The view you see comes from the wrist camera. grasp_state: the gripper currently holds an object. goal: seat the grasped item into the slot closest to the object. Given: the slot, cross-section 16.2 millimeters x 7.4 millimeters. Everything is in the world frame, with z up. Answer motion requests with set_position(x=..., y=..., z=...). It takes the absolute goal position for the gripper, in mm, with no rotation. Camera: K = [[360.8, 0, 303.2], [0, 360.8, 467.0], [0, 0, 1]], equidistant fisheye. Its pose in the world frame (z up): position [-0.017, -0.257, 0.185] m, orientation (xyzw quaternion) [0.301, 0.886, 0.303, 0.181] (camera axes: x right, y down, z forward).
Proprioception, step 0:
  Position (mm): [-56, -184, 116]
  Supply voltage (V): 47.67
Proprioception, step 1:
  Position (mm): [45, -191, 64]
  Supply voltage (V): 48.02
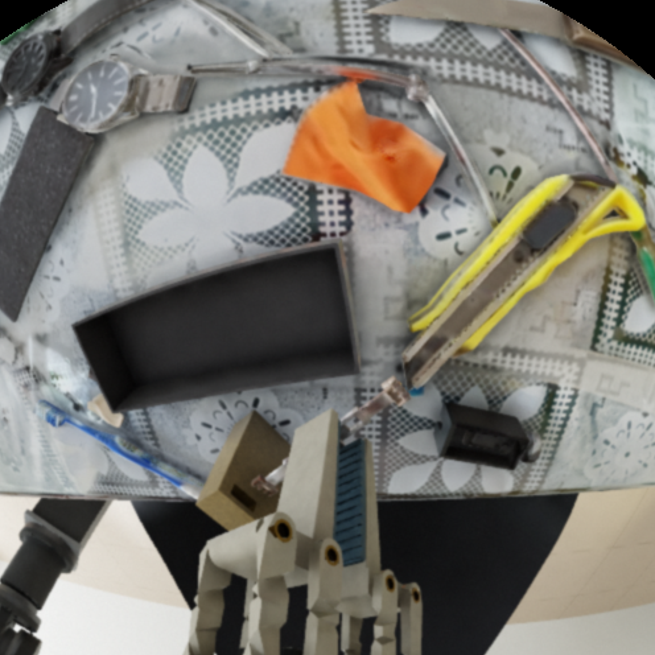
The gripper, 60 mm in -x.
set_position(x=-15, y=-191, z=64)
